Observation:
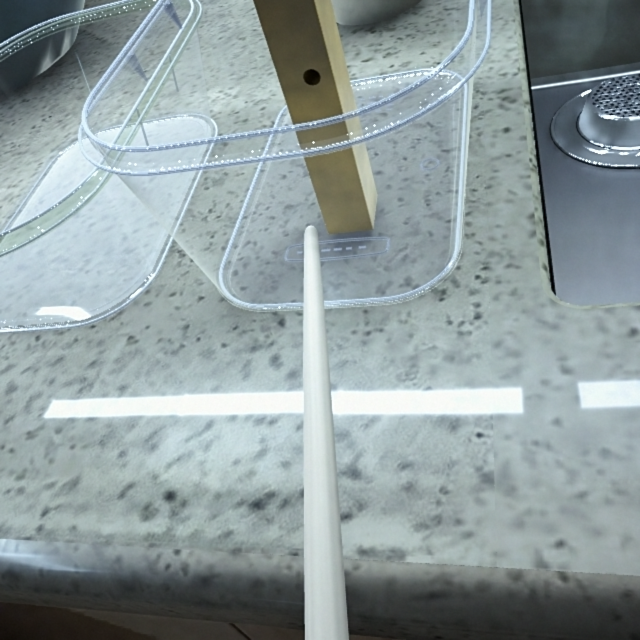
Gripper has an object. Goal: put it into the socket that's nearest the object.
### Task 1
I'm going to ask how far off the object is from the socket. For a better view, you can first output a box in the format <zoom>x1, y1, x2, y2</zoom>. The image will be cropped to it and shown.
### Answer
<zoom>150, 40, 450, 340</zoom>
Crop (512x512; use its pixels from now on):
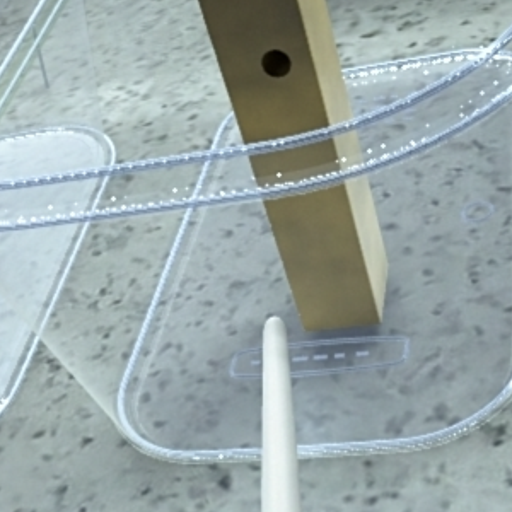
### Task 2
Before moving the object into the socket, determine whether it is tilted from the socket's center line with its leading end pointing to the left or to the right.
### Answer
left
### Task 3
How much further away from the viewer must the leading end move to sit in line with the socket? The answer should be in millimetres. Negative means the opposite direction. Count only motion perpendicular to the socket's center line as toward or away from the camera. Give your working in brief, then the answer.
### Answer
Leading end at [274, 322], socket at [276, 63]
Gap along the axis ≈ 61.9 mm
Pushed straight in, it lands at [320, 110]
Its miss has a component of 33.8 px away from the viewer
Scale that way ≈ 4.77 px/mm
Offset = 33.8 / 4.77 = 7.1 mm
So: -7.1
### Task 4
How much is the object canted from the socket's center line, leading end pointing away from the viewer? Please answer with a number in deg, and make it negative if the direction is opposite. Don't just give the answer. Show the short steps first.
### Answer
If it were straight, the object would be seen about 42° from end-on
It's seen about 32° from end-on
Its rear end leans 42 - 32 = 10° toward the viewer, so its leading end points away from the viewer
So: +10
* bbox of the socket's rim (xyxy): [261, 49, 291, 77]
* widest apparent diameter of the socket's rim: 30 px
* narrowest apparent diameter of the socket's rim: 27 px
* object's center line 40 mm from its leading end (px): [281, 488]
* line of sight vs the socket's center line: 30°
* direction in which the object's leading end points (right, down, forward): [-0.03, -0.65, 0.76]
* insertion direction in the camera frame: [0.13, -0.75, 0.65]
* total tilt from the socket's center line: 13°
